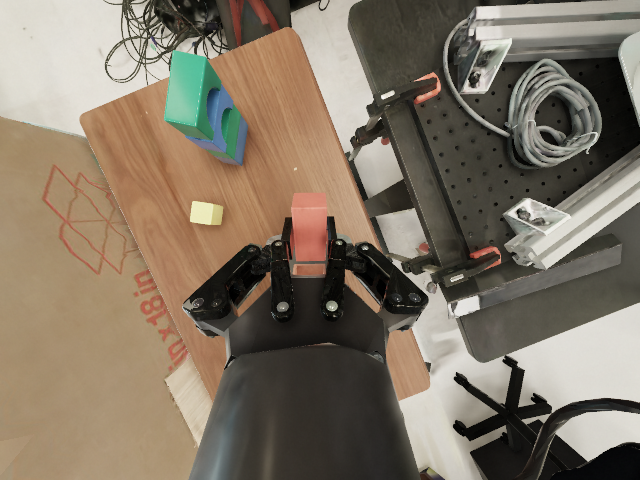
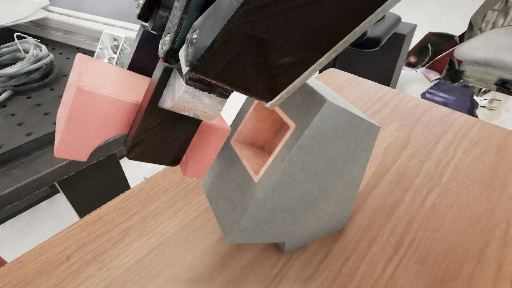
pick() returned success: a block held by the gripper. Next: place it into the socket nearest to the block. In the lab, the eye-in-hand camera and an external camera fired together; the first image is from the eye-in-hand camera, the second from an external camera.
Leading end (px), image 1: x=310, y=251
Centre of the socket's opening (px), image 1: x=309, y=275
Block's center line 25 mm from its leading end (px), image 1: x=310, y=232
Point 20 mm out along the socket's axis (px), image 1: x=308, y=262
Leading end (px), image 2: x=207, y=138
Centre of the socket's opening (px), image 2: x=258, y=134
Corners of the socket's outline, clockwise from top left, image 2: x=261, y=95, x=290, y=127, x=256, y=177, x=233, y=141
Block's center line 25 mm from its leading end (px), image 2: x=158, y=125
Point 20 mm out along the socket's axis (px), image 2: x=228, y=125
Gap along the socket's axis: 25 mm
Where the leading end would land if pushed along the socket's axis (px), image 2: x=246, y=148
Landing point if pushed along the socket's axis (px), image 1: x=311, y=268
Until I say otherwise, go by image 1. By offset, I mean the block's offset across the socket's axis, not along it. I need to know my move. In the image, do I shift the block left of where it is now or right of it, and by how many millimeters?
Left of it, 3 mm
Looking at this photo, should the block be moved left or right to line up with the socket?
It should be moved left.
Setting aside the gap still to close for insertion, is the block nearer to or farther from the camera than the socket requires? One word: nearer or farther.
farther
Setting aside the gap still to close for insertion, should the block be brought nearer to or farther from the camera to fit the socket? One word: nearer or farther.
nearer
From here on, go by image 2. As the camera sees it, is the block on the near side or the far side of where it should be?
the far side
